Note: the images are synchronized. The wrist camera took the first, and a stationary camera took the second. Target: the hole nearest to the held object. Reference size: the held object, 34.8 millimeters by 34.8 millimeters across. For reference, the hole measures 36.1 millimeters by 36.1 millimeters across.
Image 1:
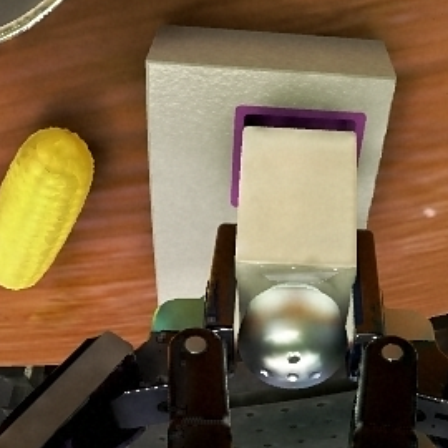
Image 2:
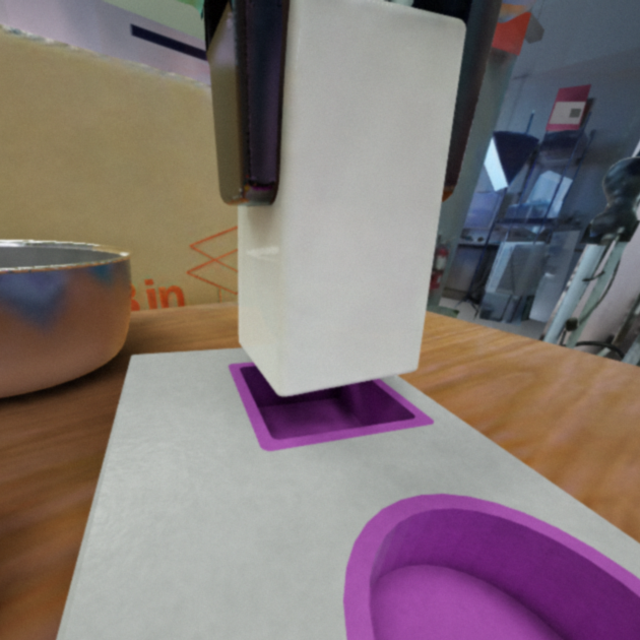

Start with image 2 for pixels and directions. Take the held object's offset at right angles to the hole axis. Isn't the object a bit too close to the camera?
No
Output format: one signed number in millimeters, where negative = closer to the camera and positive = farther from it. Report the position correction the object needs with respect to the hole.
-1.9
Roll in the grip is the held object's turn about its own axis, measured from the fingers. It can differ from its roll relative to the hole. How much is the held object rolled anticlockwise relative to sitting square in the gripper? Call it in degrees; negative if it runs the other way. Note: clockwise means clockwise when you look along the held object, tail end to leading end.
0
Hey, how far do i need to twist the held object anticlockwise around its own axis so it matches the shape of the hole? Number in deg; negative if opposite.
-3
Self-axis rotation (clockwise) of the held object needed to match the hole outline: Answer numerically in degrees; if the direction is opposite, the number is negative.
3
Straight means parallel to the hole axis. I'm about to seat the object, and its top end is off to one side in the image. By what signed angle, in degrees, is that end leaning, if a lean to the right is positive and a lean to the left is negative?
-4°
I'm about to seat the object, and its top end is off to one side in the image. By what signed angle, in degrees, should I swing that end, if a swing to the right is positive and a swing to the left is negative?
4°
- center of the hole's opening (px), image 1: (295, 162)
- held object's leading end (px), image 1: (297, 173)
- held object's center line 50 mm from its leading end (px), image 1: (294, 286)
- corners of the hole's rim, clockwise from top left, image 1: (244, 113), (356, 120), (341, 205), (239, 200)
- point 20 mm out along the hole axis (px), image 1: (298, 200)
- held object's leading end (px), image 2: (318, 356)
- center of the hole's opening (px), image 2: (317, 389)
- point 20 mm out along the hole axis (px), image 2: (327, 316)
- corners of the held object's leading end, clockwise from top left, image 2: (237, 343), (341, 329), (419, 372), (278, 400)
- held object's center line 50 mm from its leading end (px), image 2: (333, 100)
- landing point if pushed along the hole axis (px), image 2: (314, 385)
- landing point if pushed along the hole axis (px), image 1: (296, 157)
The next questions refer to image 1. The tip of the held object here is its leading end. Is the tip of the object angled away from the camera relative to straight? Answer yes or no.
yes
